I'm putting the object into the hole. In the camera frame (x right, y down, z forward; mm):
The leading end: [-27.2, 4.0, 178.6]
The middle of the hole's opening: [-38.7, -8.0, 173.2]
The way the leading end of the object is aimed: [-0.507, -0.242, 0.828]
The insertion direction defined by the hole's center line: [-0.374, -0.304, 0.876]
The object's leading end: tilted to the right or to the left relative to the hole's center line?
left
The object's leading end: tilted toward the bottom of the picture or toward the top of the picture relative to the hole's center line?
down
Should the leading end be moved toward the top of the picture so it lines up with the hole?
yes
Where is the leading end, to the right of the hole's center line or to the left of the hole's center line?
right
